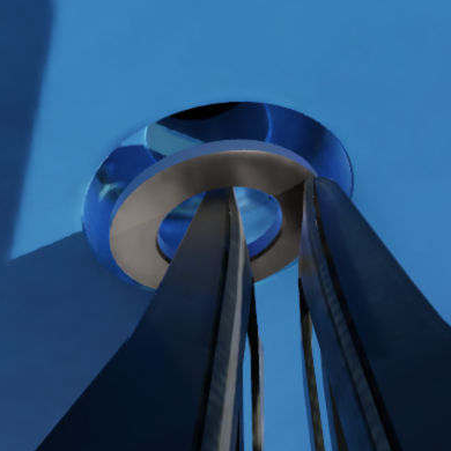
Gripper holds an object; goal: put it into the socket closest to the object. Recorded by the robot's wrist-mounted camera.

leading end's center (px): (218, 214)
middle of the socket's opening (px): (222, 206)
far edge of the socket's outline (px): (236, 291)
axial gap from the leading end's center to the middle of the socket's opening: 4 mm
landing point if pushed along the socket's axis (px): (214, 191)

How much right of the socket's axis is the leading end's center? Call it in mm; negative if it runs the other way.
-1

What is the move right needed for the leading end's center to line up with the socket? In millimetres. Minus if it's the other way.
1

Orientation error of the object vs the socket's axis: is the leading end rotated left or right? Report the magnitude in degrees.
1° left

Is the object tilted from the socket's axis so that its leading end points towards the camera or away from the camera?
towards

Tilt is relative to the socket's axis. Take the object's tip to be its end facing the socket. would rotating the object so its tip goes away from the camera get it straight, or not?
yes

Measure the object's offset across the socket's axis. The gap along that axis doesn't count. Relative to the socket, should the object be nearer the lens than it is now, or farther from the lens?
Farther

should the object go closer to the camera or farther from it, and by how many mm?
farther from the camera, 4 mm
